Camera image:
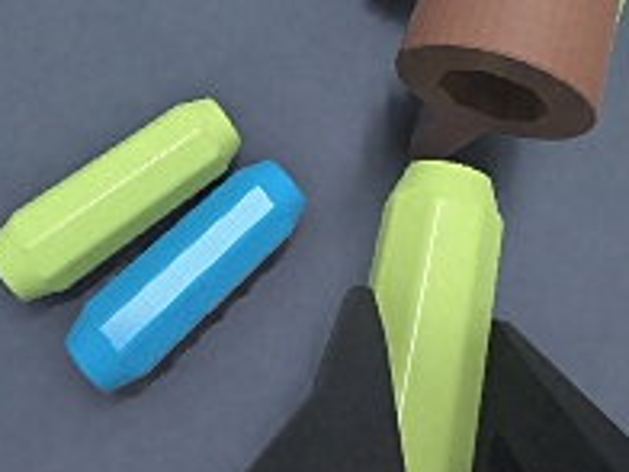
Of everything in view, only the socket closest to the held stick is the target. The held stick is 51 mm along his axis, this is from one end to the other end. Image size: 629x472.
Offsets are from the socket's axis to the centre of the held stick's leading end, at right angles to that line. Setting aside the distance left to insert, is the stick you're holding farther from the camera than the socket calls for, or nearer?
Nearer
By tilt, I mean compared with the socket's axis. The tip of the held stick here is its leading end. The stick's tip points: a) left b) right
a
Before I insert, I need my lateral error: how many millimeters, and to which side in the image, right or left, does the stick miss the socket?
3.3 mm, left
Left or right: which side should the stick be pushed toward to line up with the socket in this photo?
right
